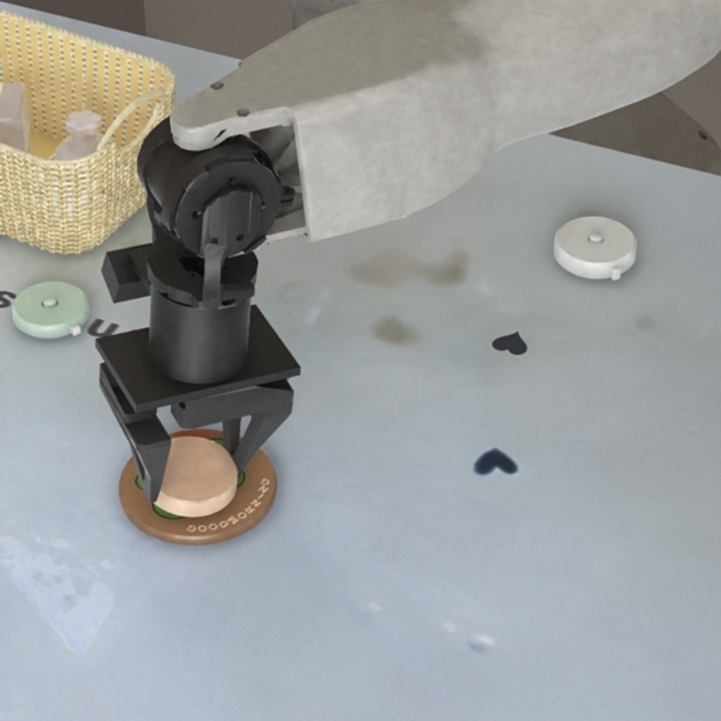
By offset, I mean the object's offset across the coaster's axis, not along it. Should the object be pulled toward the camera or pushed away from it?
pushed

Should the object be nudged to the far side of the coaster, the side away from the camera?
Yes

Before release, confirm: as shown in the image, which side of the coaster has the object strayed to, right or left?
Left

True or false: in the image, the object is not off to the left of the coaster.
False

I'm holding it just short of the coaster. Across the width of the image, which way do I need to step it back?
To the right.

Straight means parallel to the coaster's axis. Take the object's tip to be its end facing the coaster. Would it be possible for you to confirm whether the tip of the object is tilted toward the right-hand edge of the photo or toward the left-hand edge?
It is tilted toward the left-hand edge.

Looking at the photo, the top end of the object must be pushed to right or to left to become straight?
left

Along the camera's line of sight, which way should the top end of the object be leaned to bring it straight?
Away from the camera
